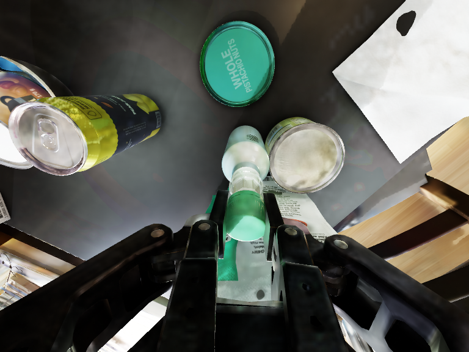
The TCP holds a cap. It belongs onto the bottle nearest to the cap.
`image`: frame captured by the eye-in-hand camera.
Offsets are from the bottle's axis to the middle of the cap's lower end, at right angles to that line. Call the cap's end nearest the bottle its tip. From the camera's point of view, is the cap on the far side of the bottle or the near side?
The near side
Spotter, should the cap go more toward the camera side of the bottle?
No
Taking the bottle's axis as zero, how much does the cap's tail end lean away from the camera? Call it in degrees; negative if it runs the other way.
12
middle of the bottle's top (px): [246, 200]
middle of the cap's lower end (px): [246, 204]
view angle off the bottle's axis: 31°
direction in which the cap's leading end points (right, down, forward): [0.07, -0.60, 0.80]
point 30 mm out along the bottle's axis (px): [246, 229]
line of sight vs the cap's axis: 45°
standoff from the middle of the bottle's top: 7.7 mm
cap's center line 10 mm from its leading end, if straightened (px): [246, 213]
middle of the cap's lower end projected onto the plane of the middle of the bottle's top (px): [246, 198]
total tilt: 13°
